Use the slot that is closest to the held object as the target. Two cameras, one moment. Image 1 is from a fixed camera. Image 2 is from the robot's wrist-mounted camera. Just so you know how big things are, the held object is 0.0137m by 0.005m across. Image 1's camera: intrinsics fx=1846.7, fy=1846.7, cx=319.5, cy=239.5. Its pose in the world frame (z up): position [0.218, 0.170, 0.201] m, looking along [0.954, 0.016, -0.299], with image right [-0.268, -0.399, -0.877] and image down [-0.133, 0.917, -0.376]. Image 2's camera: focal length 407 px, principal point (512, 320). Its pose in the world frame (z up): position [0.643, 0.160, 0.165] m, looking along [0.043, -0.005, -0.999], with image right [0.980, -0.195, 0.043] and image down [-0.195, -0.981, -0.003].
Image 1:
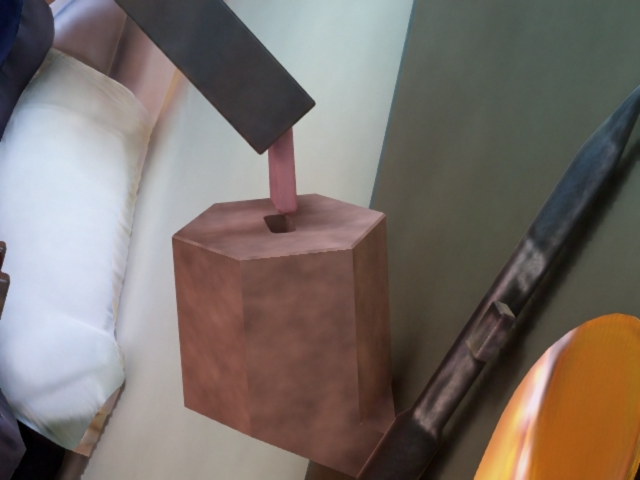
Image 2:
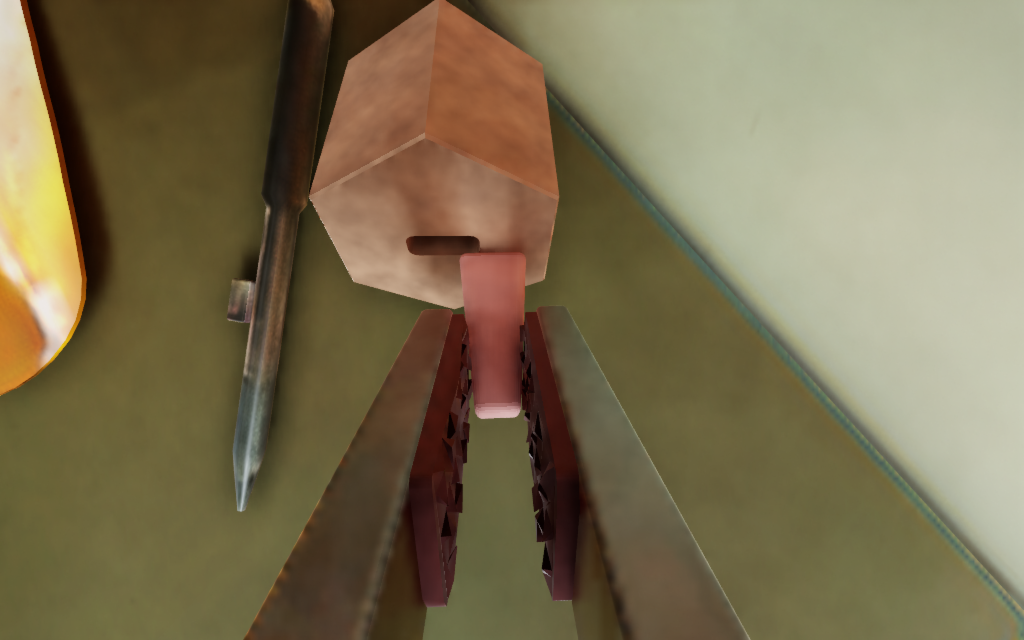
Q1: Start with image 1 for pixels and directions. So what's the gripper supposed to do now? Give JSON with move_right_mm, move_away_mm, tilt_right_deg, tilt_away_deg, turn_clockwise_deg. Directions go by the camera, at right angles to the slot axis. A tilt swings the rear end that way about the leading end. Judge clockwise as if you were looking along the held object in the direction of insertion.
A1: {"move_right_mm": -1.2, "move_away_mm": -10.3, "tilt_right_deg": 0, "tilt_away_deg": -1, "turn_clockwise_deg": 0}
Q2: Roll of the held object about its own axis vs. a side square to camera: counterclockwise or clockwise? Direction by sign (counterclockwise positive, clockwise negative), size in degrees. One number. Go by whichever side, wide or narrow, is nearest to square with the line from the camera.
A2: 9
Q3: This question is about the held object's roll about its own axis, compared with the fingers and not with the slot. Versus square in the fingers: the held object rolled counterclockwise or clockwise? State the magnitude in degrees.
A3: Clockwise, 1 degree
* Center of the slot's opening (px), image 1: (279, 223)
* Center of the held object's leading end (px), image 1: (283, 207)
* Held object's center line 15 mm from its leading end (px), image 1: (280, 147)
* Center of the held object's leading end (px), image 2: (492, 257)
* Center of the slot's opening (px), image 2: (443, 245)
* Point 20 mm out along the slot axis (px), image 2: (438, 332)
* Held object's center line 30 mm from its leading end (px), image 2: (497, 393)
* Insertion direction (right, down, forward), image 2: [-0.04, -0.87, 0.49]
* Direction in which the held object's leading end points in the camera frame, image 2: [-0.05, -0.87, 0.49]
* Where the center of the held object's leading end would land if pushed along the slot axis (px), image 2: (492, 254)
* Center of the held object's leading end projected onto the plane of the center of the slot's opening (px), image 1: (283, 210)
